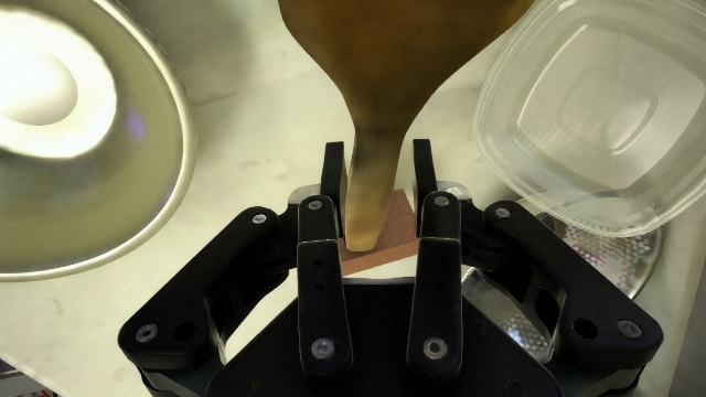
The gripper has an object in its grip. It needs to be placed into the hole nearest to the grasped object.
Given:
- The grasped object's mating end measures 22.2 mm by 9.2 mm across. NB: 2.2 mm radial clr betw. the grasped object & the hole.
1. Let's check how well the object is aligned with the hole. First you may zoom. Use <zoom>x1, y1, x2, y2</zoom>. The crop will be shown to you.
<zoom>310, 170, 430, 290</zoom>
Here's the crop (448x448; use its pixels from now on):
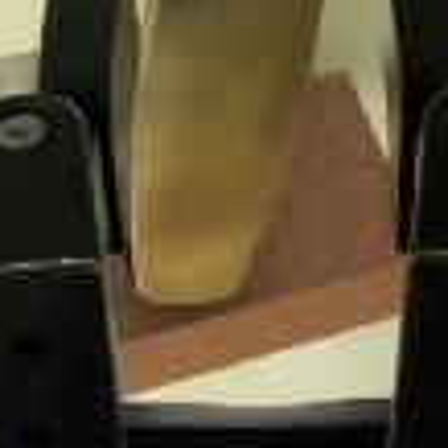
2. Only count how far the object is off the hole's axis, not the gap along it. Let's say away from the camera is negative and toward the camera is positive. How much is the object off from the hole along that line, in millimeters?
+7.1 mm
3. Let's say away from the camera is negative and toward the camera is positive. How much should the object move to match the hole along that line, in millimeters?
-7.1 mm
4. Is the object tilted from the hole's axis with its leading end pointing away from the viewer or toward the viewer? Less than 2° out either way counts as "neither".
Away
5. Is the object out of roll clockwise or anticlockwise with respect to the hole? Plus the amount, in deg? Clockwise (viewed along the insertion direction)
Clockwise, 15°
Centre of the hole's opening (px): [191, 254]
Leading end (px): [186, 282]
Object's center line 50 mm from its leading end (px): [199, 211]
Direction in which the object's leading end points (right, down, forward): [-0.03, 0.34, 0.94]
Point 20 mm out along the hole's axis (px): [197, 212]
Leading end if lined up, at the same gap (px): [191, 250]
